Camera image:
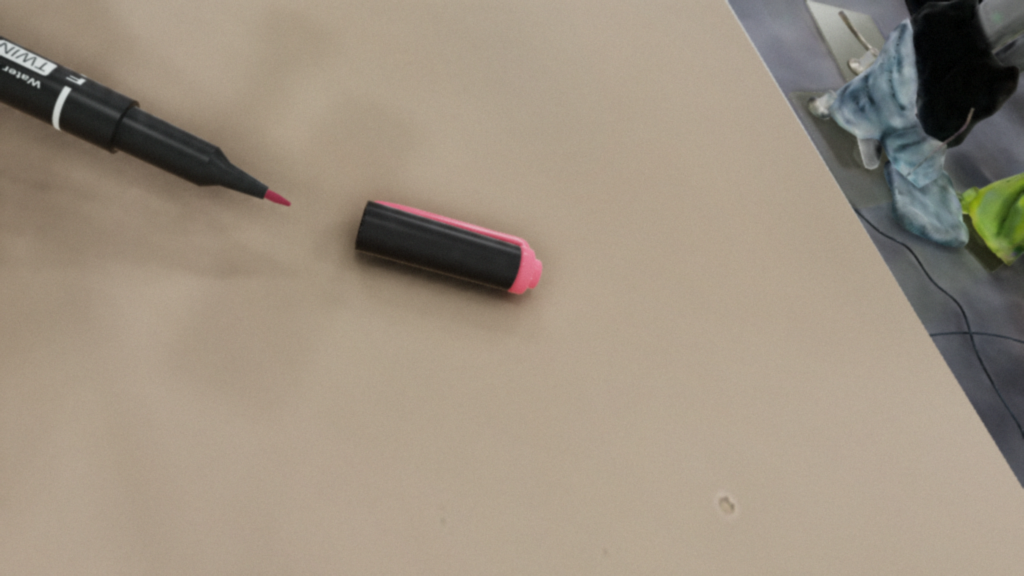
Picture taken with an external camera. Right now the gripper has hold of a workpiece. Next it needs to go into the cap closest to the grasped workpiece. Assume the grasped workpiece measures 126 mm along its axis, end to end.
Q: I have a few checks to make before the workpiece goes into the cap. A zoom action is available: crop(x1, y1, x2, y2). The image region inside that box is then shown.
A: crop(90, 20, 400, 330)
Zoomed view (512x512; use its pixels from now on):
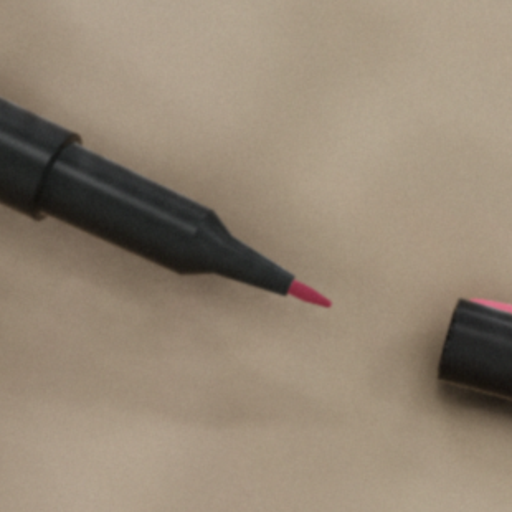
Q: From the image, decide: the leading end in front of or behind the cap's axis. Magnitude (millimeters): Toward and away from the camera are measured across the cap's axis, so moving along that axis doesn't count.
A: Can't tell exactly from this view: somewhere between 22 mm in front and 0 mm. A closer look or another angle would help.
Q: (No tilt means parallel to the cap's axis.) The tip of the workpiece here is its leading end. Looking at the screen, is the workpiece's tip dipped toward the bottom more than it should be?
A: Yes
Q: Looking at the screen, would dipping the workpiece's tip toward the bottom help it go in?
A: No
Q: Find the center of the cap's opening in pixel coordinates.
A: [447, 338]
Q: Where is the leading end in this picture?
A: [331, 305]
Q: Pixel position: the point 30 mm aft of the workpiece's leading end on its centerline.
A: [68, 182]
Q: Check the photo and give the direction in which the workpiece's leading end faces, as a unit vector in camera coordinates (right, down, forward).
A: [0.87, 0.41, 0.28]
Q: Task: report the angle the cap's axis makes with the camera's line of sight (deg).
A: 88°
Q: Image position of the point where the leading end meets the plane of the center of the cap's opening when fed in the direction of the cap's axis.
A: [448, 338]
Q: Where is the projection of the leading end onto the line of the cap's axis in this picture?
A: [333, 306]
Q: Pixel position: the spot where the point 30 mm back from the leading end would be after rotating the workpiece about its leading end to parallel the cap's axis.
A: [53, 226]
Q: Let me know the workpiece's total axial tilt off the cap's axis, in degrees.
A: 10°
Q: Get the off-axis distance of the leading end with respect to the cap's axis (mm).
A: 4 mm
